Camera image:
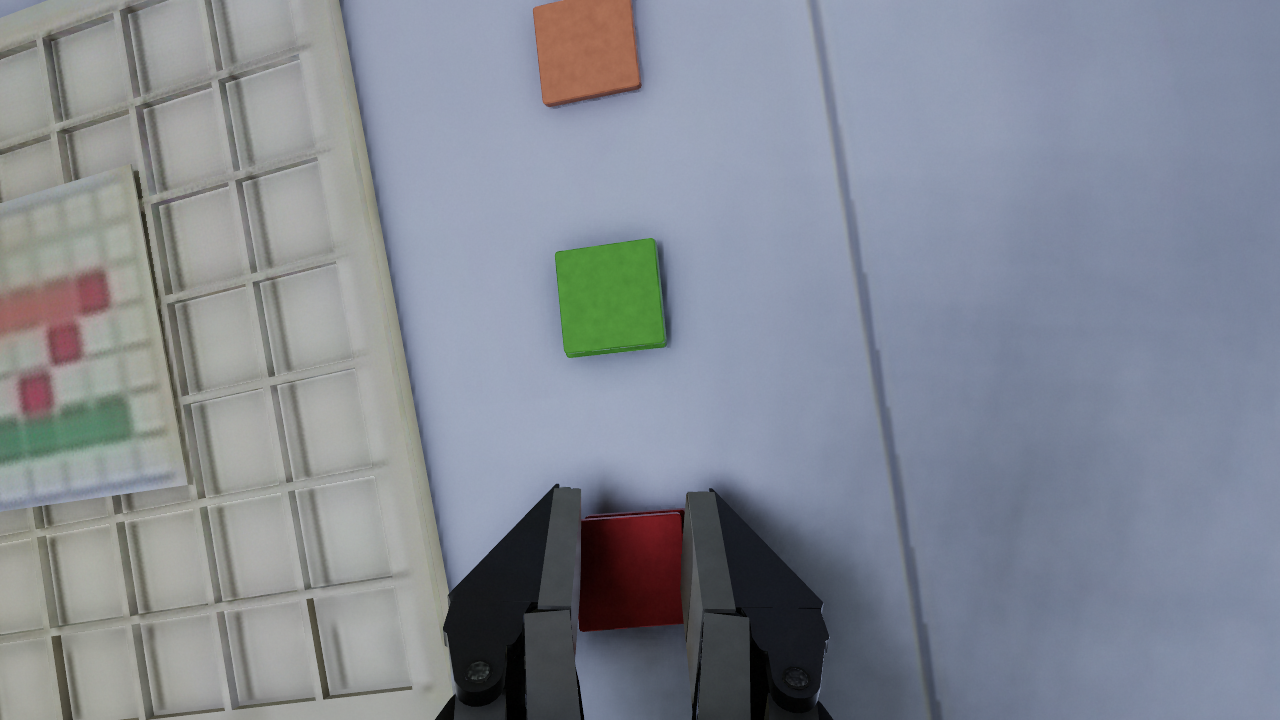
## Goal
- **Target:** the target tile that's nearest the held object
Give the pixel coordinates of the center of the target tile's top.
x=638, y=565
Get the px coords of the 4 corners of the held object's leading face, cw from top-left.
x=572, y=519, x=680, y=511, x=687, y=620, x=579, y=628
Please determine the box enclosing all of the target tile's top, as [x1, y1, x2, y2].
[583, 509, 696, 620]
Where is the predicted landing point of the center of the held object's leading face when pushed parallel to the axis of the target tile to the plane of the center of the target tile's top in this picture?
x=636, y=563
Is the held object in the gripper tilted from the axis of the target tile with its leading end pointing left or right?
Left
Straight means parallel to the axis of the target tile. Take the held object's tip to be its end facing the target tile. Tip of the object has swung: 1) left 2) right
1
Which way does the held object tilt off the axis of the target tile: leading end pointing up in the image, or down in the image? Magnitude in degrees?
2° down
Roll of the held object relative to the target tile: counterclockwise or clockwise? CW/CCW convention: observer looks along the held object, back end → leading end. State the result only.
Clockwise
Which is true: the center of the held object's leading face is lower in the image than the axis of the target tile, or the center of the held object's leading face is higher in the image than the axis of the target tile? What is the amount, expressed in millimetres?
0.5 mm higher
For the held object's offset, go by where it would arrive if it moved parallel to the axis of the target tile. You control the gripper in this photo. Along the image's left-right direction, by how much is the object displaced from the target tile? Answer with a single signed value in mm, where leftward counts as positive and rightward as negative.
+0.7 mm
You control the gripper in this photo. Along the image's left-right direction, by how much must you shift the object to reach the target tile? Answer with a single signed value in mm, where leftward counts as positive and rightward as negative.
-0.7 mm
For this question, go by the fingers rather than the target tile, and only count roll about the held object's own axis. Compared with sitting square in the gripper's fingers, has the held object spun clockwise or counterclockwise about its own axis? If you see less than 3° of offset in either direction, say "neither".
Counterclockwise
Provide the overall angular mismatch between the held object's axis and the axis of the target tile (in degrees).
15
